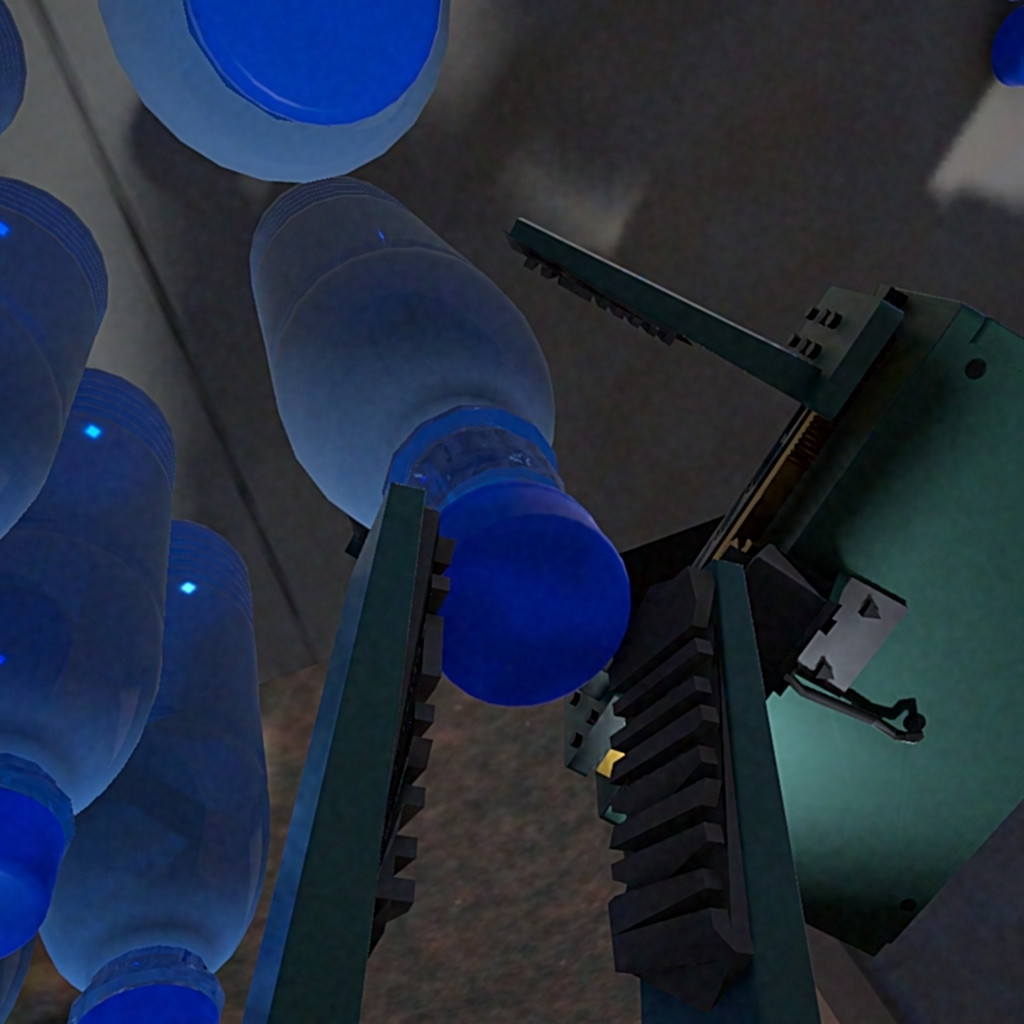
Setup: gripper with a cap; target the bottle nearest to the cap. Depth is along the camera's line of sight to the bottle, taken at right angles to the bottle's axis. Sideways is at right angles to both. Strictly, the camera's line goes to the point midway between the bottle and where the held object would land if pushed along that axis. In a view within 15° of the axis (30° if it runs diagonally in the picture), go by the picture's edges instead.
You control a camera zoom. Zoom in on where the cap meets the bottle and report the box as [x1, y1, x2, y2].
[270, 320, 640, 690]
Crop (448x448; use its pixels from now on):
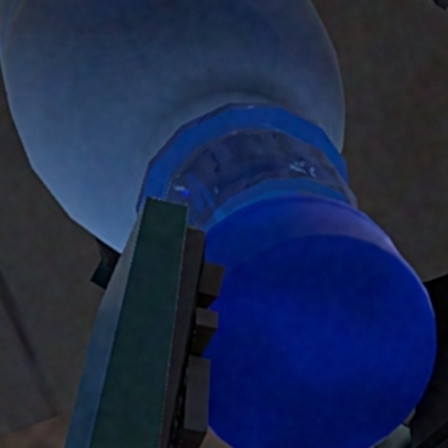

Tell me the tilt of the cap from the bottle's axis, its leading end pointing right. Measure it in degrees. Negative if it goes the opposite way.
-0.1

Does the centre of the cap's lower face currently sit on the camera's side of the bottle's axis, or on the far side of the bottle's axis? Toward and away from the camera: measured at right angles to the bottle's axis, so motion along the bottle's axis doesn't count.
Camera's side

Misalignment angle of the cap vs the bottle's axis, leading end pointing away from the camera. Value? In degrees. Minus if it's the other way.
8.0

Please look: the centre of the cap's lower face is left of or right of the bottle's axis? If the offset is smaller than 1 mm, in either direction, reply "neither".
Left

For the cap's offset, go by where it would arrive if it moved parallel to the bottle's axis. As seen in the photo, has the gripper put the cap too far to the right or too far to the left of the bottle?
It has put it too far to the left.

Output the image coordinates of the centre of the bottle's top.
[279, 261]

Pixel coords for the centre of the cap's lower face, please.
[289, 309]

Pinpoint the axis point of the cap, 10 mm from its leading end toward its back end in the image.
[310, 347]

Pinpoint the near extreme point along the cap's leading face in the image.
[231, 212]

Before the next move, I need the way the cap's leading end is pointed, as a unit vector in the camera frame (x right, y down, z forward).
[-0.24, -0.35, 0.91]

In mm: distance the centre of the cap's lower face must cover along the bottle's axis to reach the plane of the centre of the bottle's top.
13.1 mm

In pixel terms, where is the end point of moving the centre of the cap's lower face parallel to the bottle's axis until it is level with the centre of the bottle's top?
[259, 257]

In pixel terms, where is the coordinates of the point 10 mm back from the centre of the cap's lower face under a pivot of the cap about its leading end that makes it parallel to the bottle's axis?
[315, 356]

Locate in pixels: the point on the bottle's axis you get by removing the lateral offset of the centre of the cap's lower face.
[310, 313]
